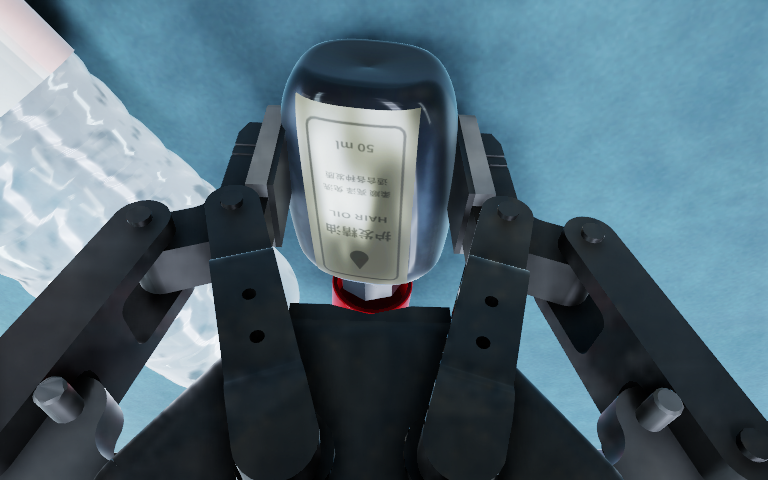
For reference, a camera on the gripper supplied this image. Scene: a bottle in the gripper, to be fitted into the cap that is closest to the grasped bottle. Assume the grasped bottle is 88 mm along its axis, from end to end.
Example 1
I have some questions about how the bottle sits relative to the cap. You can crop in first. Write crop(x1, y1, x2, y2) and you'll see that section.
crop(210, 140, 490, 420)
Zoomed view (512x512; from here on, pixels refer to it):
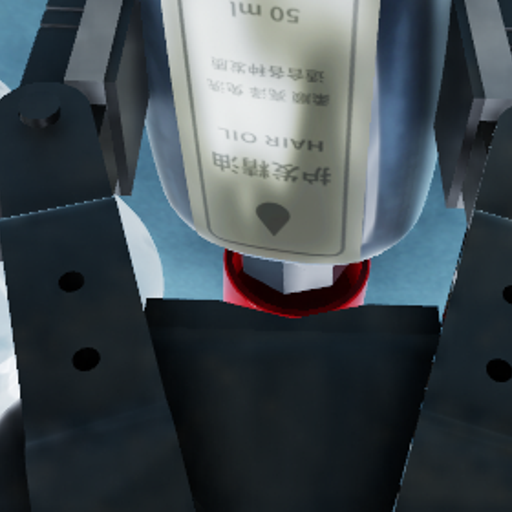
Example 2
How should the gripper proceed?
Swing the bottle's back end 4.2° to the right, pivoting on its leading end. Shift the bottle 1.8 mm nearer to the camera. Then slide it straight in.
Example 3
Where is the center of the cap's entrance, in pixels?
(297, 256)
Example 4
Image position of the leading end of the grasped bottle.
(296, 243)
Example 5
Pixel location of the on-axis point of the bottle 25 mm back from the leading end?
(294, 164)
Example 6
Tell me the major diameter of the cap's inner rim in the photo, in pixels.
129
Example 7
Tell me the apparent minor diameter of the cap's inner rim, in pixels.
101
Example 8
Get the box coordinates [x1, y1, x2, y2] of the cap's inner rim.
[232, 207, 360, 310]
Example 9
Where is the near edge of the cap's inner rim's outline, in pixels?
(291, 310)
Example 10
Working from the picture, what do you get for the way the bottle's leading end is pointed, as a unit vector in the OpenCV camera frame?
[-0.01, 0.65, 0.76]
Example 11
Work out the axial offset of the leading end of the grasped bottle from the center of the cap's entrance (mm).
2.2
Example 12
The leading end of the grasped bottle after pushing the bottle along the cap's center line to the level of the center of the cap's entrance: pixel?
(295, 249)
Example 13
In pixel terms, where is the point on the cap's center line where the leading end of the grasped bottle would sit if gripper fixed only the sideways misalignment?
(298, 250)
